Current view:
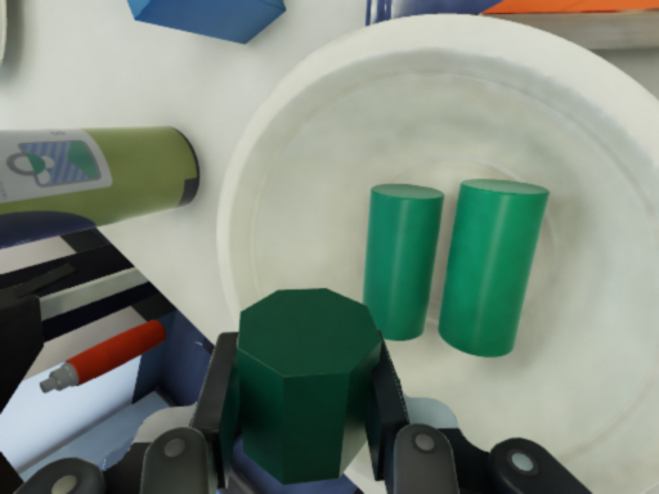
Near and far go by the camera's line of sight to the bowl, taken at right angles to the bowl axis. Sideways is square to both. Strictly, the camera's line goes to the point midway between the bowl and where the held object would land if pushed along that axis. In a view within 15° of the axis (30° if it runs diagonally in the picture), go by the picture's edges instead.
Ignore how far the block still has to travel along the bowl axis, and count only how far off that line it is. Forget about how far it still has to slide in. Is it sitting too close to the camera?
No
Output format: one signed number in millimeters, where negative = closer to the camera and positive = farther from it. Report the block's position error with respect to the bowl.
24.6
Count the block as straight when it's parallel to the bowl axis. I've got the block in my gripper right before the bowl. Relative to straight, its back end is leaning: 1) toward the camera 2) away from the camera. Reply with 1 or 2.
2
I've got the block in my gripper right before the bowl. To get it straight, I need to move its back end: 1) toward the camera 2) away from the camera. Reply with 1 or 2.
1
